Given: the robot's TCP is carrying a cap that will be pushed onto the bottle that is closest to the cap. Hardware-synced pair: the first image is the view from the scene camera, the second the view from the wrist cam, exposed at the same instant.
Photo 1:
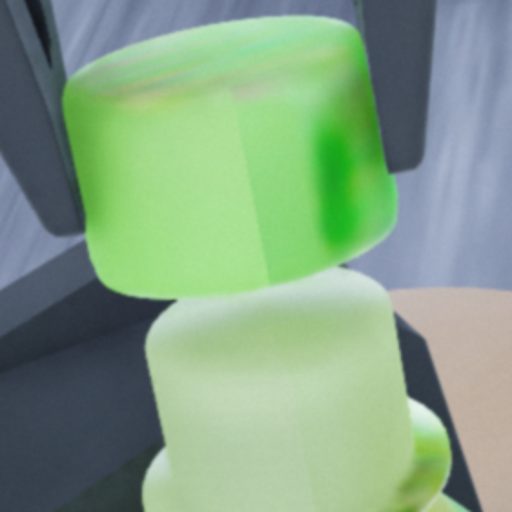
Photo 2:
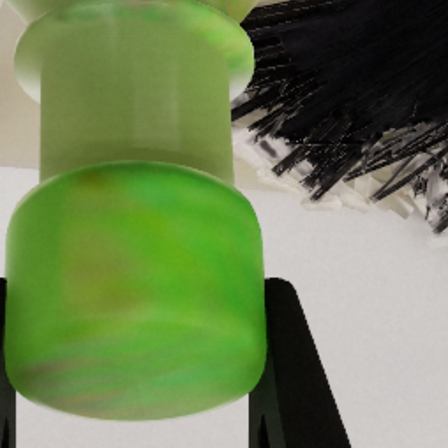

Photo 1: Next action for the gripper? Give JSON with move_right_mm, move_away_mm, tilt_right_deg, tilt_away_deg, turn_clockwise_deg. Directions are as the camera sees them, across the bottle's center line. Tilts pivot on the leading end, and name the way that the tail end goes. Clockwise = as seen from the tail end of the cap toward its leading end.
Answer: {"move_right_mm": 0.3, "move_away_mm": -3.7, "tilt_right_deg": 0, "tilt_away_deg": -10, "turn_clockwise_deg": 0}
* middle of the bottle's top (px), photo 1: (268, 324)
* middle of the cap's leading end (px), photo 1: (248, 242)
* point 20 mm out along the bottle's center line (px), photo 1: (230, 140)
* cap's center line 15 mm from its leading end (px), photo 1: (218, 94)
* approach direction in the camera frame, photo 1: [0.14, 0.88, 0.46]
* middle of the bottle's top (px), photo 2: (137, 189)
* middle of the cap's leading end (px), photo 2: (134, 232)
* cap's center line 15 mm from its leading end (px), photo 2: (135, 345)
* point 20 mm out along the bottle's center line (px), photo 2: (138, 343)
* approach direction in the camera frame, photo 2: [-0.03, -0.94, 0.34]
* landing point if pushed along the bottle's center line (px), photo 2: (134, 176)
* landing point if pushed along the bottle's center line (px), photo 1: (261, 307)
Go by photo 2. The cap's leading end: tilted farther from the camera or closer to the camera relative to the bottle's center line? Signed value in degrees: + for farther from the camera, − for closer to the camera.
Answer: 9.8
